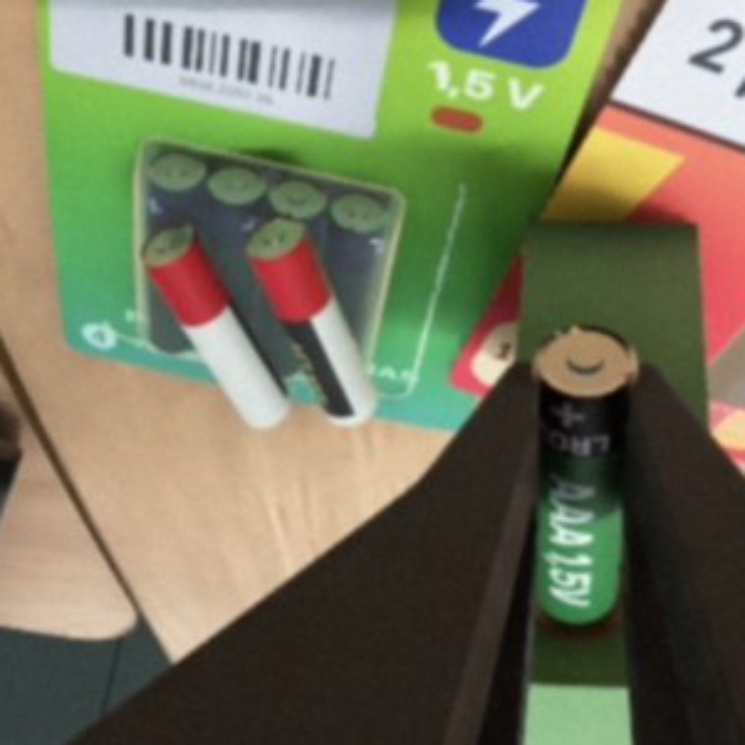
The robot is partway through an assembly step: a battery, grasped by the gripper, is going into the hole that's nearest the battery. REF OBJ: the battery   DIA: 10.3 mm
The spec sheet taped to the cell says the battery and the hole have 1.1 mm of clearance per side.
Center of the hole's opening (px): (579, 594)
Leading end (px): (576, 590)
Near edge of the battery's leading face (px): (574, 625)
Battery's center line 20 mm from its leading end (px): (580, 500)
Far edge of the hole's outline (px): (581, 552)
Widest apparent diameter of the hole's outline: 98 px
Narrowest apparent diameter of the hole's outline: 84 px
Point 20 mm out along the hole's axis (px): (584, 513)
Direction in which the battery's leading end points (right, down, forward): [-0.02, 0.77, 0.64]
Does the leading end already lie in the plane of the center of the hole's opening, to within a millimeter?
Yes
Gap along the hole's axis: 1 mm
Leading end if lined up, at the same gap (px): (579, 592)
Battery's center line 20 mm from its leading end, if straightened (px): (581, 509)
